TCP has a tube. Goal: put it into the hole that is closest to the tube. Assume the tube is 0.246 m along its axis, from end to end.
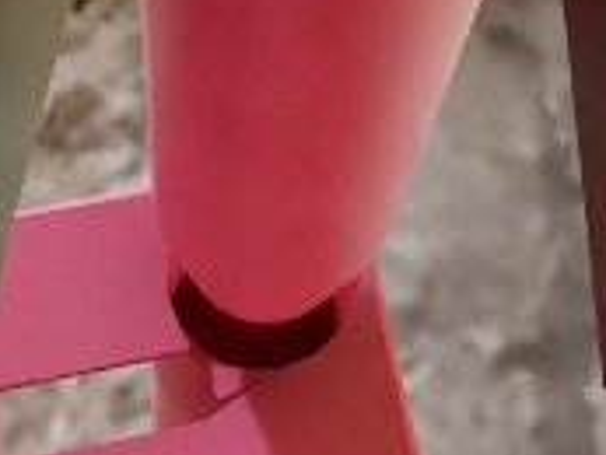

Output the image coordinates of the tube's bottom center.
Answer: (266, 243)
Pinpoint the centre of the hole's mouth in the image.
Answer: (261, 276)
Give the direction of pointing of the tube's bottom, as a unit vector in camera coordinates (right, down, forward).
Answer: [-0.12, 0.39, 0.91]
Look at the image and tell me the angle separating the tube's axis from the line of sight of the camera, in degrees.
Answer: 14
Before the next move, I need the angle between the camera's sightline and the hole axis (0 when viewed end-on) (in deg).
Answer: 16
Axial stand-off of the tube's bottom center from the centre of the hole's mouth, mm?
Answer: 4 mm
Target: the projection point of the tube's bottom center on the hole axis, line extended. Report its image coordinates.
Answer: (263, 267)
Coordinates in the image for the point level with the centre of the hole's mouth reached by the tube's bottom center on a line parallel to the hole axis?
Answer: (265, 253)
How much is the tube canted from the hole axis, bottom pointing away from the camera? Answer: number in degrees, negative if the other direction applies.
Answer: 3
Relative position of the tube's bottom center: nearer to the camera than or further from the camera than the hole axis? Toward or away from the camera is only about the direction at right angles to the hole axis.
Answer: further
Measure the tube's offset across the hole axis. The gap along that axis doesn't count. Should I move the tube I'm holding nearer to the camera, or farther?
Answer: I should move it nearer.
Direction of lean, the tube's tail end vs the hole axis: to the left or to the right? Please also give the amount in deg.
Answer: 0 degrees
